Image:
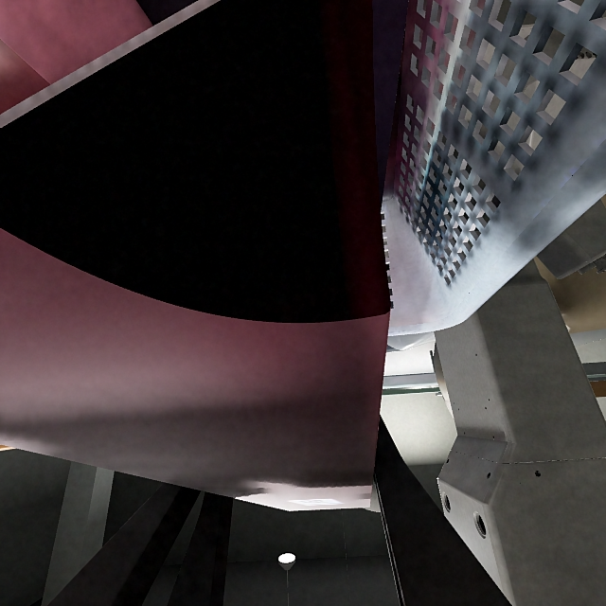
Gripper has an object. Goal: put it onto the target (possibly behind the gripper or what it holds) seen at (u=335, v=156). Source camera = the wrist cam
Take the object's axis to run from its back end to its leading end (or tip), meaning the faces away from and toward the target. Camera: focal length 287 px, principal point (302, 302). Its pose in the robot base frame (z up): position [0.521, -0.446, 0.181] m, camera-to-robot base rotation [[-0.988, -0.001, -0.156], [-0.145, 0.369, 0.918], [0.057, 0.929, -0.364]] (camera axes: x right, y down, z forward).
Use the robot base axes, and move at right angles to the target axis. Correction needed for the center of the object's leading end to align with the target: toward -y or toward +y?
-y
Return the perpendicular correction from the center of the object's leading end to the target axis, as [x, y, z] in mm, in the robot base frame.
[-23.1, -25.3, 0.0]
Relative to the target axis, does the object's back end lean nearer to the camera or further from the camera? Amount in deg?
17° nearer
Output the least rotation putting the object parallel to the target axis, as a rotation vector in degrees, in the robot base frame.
[-17, -4, 0]
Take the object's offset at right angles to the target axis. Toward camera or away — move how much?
19.3 mm toward the camera.
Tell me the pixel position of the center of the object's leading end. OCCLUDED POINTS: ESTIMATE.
(292, 346)
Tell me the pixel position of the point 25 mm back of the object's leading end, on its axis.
(292, 400)
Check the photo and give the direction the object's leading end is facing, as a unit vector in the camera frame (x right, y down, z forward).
[-0.03, -0.78, 0.62]
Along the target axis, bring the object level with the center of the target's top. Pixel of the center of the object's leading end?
(285, 190)
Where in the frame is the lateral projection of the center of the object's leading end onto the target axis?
(358, 329)
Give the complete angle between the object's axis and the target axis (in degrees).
17
